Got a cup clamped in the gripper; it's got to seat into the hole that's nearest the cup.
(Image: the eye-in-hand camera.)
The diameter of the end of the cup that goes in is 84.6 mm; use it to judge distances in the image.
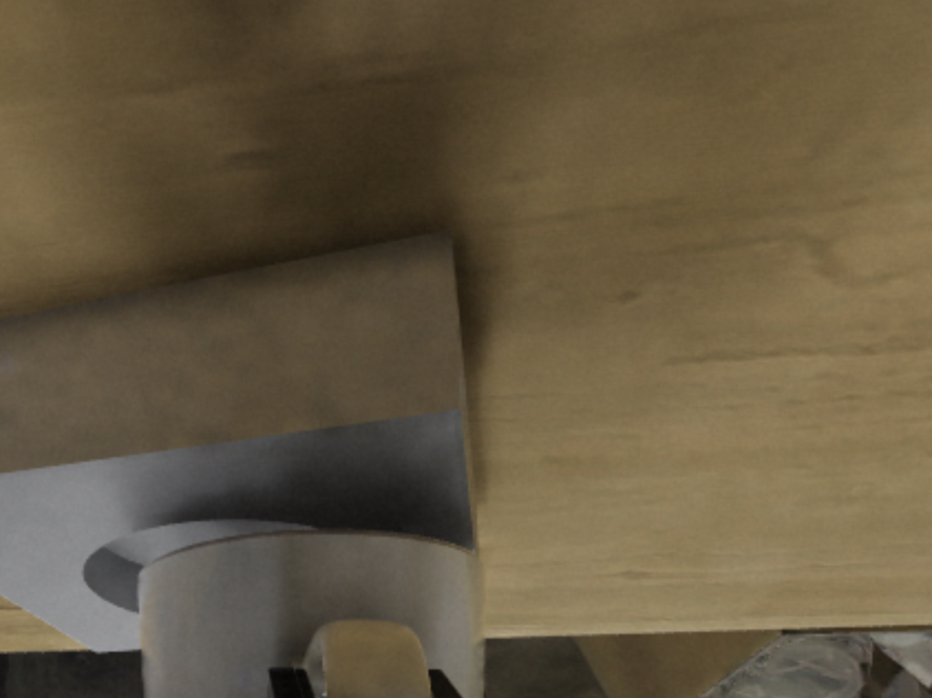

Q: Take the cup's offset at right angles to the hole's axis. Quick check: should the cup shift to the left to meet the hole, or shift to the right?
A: It should shift to the left.

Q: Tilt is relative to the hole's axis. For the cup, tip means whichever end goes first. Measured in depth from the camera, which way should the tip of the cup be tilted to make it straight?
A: Away from the camera

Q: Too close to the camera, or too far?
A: Too close.

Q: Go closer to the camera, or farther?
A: Farther.
